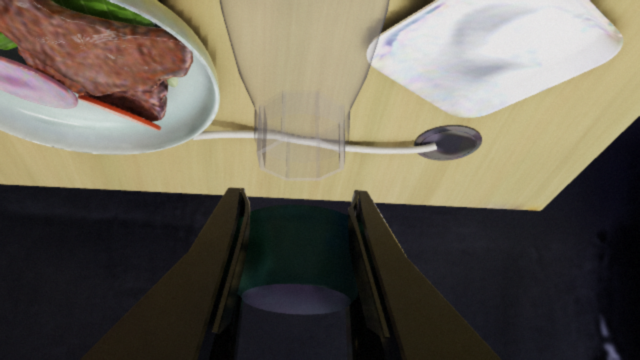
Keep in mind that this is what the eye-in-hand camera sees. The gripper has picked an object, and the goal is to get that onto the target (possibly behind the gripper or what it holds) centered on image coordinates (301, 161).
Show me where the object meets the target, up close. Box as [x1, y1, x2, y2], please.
[140, 70, 380, 310]
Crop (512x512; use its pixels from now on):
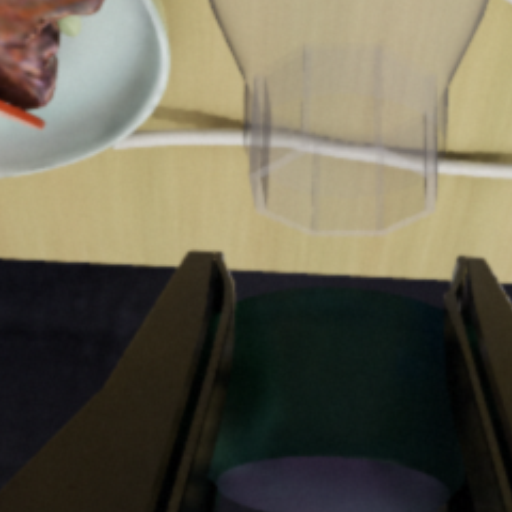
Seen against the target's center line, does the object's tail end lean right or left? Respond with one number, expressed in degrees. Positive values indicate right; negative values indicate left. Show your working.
Leading end at (341, 341)
10 mm back along its center line: (336, 419)
If it were straight, that would be at (339, 419)
The difference has a component of 3.0 px left
At about 8.45 px/mm, that's 3.0 / 8.45 = 0.4 mm
Its tail end leans asin(0.4 / 10) = 2° that way, so its leading end points right
Final answer: -2
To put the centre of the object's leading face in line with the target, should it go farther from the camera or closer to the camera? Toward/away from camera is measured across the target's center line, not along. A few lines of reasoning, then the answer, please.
Leading end at (341, 341), target at (345, 194)
Gap along the axis ≈ 18.8 mm
Pushed straight on, it lands at (344, 205)
Its miss has a component of 11.0 px farther from the camera
Scale that way ≈ 3.73 px/mm
Offset = 11.0 / 3.73 = 2.9 mm
Final answer: closer
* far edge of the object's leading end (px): (340, 386)
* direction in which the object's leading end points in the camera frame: [0.04, -0.89, 0.45]
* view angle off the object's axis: 68°
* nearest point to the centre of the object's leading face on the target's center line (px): (342, 332)
